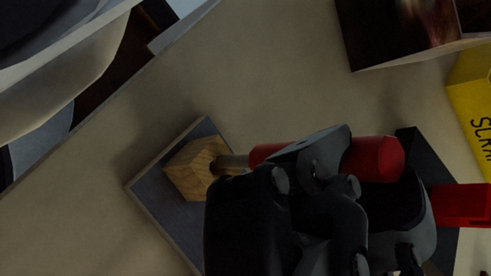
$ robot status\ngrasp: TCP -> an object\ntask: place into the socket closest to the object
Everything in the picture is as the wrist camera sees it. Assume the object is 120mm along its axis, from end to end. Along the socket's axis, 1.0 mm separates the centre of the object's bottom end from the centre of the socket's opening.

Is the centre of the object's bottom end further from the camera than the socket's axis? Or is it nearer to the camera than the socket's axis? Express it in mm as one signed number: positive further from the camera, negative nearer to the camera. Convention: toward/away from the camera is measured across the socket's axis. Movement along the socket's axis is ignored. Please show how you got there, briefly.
Leading end at (220, 161), socket at (217, 166)
Gap along the axis ≈ 1.0 mm
Pushed straight in, it lands at (219, 161)
Its miss has a component of 2.7 px further from the camera
Scale that way ≈ 1.28 px/mm
Offset = 2.7 / 1.28 = 2.1 mm
=> 2.1

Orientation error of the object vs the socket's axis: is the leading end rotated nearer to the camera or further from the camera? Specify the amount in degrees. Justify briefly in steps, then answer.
If it were straight, the object would be seen about 37° from end-on
It's seen about 33° from end-on
Its rear end leans 37 - 33 = 4° nearer to the camera, so its leading end points further from the camera
=> 4° further

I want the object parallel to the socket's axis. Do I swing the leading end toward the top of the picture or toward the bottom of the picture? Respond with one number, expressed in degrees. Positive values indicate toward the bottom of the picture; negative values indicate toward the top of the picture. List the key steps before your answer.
Leading end at (220, 161)
50 mm back along its center line: (272, 160)
If it were straight, that would be at (276, 153)
The difference has a component of 6.6 px toward the bottom of the picture
At about 1.89 px/mm, that's 6.6 / 1.89 = 3.5 mm
Its rear end leans asin(3.5 / 50) = 4° that way, so its leading end points toward the top of the picture
=> 4

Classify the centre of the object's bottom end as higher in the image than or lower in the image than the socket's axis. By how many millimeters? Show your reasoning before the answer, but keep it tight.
Leading end at (220, 161), socket at (217, 166)
Gap along the axis ≈ 1.0 mm
Pushed straight in, it lands at (219, 161)
Its miss has a component of 5.1 px toward the top of the picture
Scale that way ≈ 1.59 px/mm
Offset = 5.1 / 1.59 = 3.2 mm
=> 3.2 mm higher
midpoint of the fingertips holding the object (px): (342, 142)
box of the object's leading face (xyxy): [215, 154, 226, 168]
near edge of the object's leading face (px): (215, 162)
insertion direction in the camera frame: [-0.64, 0.13, 0.75]
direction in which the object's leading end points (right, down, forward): [-0.60, 0.06, 0.80]
